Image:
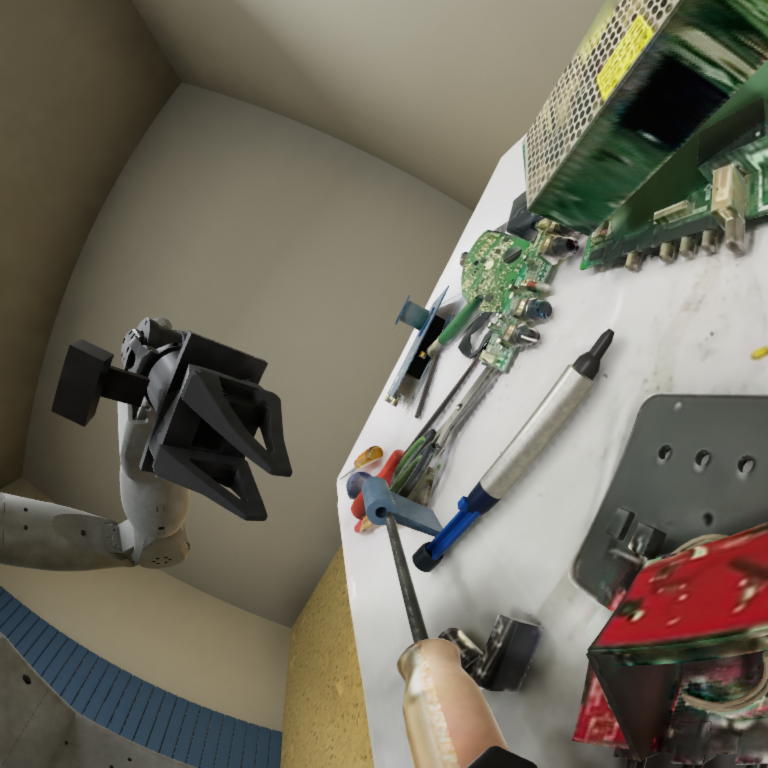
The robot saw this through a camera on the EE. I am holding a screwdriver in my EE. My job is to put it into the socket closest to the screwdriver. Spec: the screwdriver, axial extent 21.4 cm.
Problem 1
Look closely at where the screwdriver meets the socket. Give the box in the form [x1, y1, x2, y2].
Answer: [330, 460, 430, 560]
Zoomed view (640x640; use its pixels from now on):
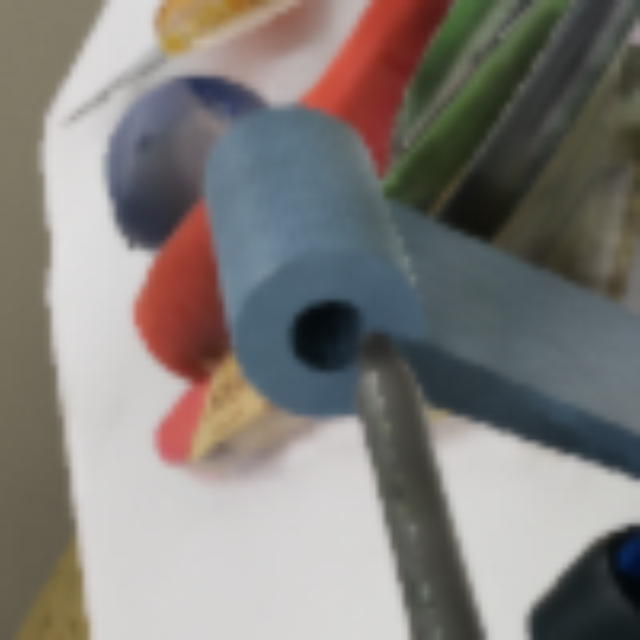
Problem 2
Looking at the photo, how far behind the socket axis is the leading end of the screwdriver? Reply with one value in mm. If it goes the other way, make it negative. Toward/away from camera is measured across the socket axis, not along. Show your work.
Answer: Leading end at [374, 343], socket at [330, 336]
Gap along the axis ≈ 0.4 mm
Pushed straight in, it lands at [373, 341]
Its miss has a component of 16.5 px away from the viewer
Scale that way ≈ 8.62 px/mm
Offset = 16.5 / 8.62 = 1.9 mm
=> +1.9
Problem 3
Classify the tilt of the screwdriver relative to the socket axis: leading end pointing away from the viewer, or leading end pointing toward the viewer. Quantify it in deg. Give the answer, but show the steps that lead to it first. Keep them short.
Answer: Leading end at [374, 343]
50 mm back along its center line: [450, 602]
If it were straight, that would be at [456, 608]
The difference has a component of 7.1 px toward the viewer
At about 9.68 px/mm, that's 7.1 / 9.68 = 0.7 mm
Its back end leans asin(0.7 / 50) = 1° that way, so its leading end points away from the viewer
=> 1° away
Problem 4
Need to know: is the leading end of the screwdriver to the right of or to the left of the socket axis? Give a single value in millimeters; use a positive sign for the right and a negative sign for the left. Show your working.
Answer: Leading end at [374, 343], socket at [330, 336]
Gap along the axis ≈ 0.4 mm
Pushed straight in, it lands at [373, 341]
Its miss has a component of 40.2 px to the right
Scale that way ≈ 9.92 px/mm
Offset = 40.2 / 9.92 = 4.1 mm
=> +4.1
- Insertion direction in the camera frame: [-0.13, -0.13, 0.98]
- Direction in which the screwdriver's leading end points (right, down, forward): [-0.11, -0.12, 0.99]
